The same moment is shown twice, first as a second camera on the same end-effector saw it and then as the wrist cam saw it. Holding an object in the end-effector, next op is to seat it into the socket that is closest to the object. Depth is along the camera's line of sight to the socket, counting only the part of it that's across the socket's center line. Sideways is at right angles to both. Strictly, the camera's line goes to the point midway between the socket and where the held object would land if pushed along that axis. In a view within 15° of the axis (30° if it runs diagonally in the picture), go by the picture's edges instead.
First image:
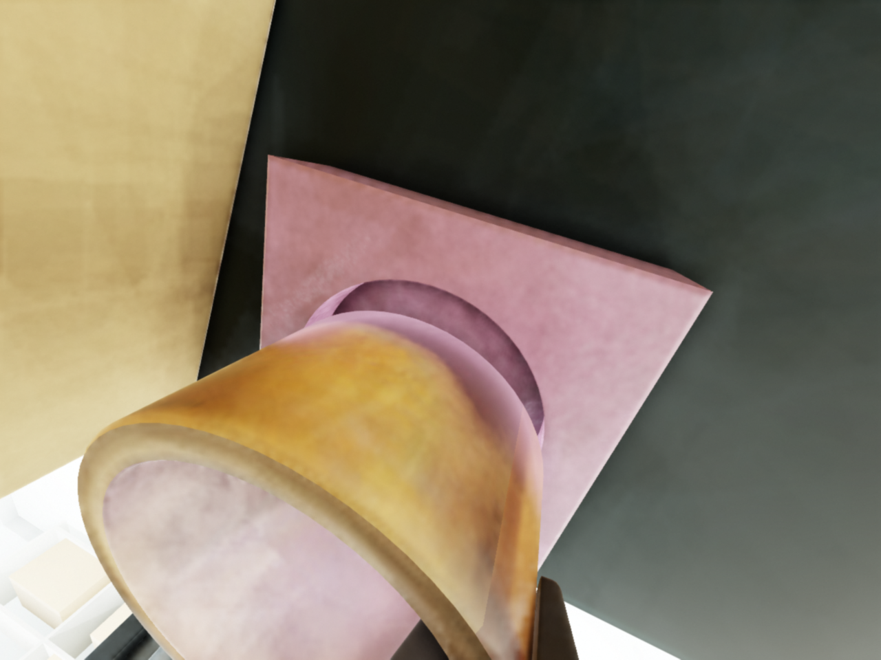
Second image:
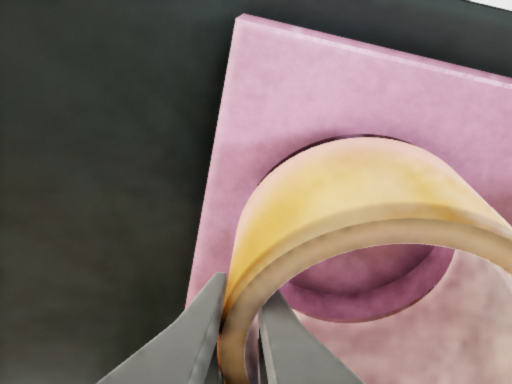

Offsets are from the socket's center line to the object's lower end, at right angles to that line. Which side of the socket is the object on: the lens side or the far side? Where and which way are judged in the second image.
the lens side
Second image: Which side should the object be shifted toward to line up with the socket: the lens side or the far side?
the far side
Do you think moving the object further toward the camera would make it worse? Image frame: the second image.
Yes
